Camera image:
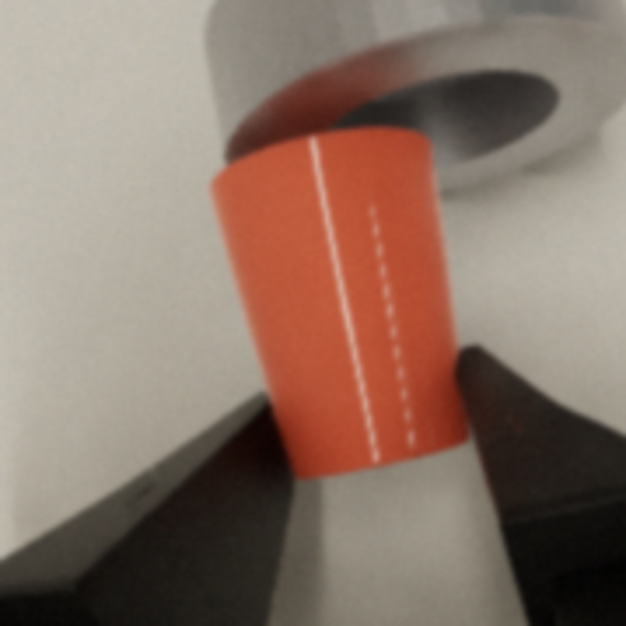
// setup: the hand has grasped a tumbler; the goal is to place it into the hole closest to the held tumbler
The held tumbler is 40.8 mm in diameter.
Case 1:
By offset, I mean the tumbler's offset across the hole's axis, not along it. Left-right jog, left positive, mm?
-22.7 mm

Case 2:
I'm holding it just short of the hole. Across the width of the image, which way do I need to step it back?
To the right.

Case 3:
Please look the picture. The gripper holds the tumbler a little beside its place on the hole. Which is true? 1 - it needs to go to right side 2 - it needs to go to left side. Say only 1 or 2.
1

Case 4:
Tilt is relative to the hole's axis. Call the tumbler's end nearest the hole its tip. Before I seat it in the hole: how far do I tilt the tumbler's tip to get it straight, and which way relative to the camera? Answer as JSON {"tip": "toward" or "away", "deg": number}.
{"tip": "away", "deg": 4}

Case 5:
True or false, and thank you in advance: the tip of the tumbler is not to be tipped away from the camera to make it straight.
False

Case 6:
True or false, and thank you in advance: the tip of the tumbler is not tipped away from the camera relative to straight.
True
